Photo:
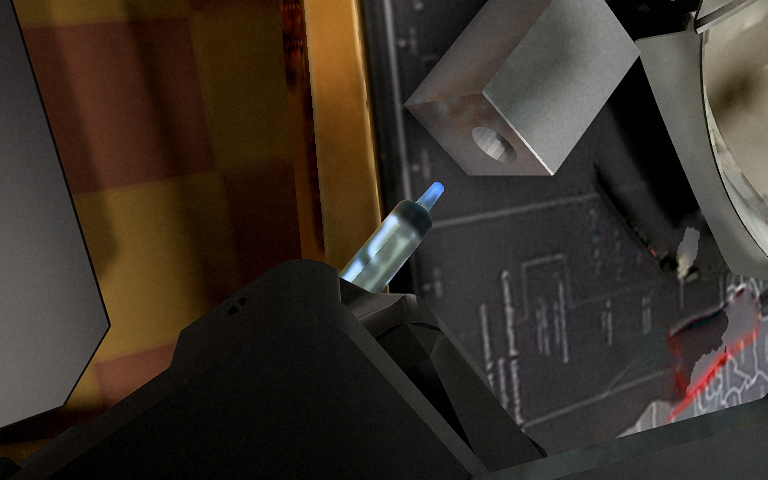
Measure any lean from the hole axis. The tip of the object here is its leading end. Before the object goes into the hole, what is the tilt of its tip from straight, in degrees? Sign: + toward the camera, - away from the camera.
-13°

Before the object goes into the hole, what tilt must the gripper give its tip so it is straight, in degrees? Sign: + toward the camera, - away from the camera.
+13°

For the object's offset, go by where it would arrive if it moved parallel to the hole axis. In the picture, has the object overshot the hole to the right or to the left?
It has overshot to the left.

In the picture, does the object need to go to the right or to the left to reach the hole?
It needs to go to the right.
